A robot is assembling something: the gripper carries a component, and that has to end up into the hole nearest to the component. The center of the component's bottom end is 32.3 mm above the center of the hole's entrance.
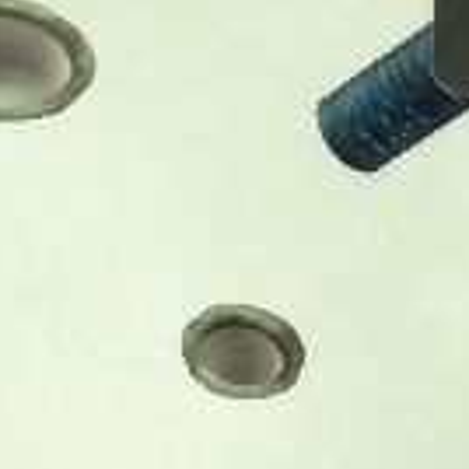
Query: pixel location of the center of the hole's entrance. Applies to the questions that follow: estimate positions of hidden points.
[242, 352]

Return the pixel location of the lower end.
[349, 134]

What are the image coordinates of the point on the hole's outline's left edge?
[199, 341]

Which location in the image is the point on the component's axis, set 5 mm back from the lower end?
[389, 108]

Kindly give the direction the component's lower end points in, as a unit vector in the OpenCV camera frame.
[-0.69, 0.38, 0.62]

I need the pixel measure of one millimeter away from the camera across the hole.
7.3

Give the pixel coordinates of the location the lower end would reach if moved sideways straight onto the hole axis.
[301, 116]

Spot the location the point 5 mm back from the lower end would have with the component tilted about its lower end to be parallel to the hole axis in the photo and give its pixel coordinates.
[361, 91]

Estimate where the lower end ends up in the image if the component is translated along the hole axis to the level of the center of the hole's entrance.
[284, 368]

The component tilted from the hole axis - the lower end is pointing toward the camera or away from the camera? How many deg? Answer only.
Away, 3°

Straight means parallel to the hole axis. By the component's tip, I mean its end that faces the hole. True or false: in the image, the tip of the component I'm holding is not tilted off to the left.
False

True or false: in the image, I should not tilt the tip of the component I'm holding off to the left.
True
